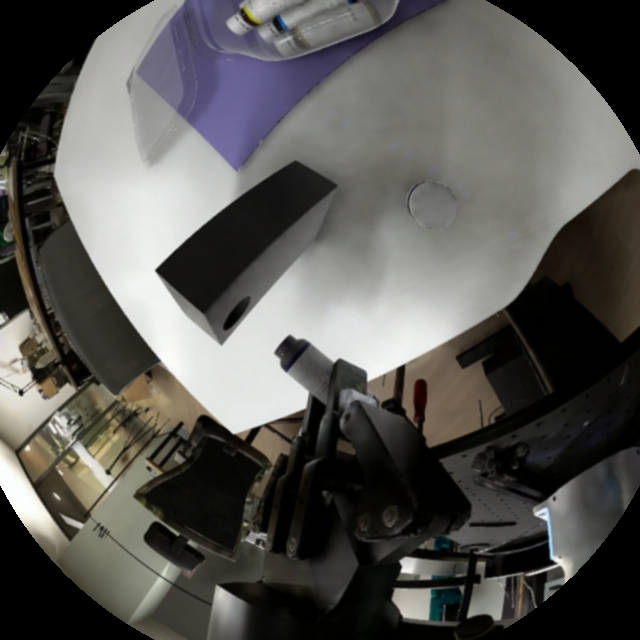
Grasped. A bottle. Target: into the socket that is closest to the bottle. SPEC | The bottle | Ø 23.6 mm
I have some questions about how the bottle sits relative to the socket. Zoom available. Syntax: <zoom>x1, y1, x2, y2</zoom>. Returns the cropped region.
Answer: <zoom>170, 250, 330, 410</zoom>
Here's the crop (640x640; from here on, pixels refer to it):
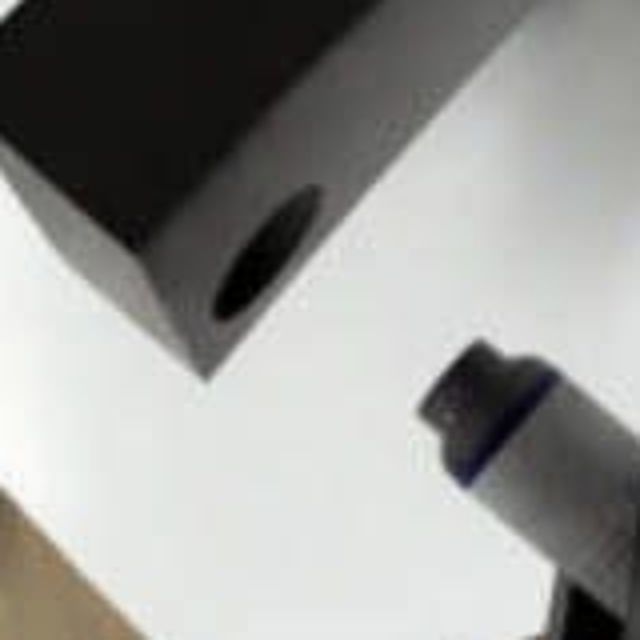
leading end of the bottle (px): (449, 376)
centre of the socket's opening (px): (268, 254)
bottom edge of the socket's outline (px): (217, 322)
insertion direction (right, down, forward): [-0.80, -0.60, -0.02]
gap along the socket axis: 31 mm
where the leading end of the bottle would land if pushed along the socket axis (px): (294, 257)
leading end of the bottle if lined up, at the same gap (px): (437, 384)
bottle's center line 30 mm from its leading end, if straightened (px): (604, 490)
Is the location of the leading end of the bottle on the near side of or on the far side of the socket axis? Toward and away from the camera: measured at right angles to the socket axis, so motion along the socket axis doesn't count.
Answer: far side
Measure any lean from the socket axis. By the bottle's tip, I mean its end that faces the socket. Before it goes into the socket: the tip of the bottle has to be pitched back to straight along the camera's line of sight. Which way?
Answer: Toward the lens
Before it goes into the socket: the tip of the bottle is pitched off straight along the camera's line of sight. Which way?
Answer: Away from the lens
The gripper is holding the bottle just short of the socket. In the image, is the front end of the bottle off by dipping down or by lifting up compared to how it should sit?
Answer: up
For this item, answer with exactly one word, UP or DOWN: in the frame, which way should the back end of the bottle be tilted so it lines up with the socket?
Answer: UP
